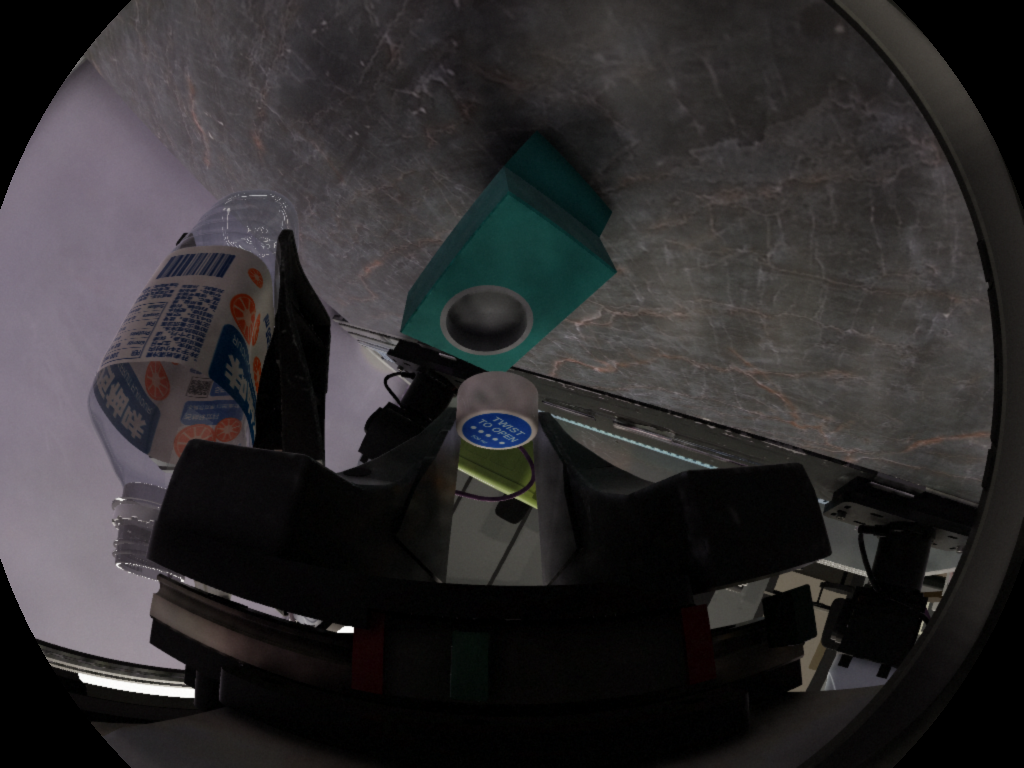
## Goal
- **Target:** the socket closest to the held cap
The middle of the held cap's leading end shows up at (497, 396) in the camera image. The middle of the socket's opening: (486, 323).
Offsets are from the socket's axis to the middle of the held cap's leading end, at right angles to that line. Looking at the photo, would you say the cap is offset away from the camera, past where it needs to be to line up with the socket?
Yes
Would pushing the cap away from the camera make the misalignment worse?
Yes
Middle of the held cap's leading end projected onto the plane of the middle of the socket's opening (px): (494, 341)
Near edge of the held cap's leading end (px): (496, 370)
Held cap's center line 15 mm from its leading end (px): (496, 430)
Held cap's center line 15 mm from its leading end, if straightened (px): (500, 429)
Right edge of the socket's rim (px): (527, 321)
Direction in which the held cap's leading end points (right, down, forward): [0.00, -0.80, 0.60]
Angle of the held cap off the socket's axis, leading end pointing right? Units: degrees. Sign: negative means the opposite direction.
4
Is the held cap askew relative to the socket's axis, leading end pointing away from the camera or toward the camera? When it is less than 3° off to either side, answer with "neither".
neither
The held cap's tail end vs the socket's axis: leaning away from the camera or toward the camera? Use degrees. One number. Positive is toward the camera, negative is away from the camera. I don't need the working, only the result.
-2
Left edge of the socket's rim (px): (446, 325)
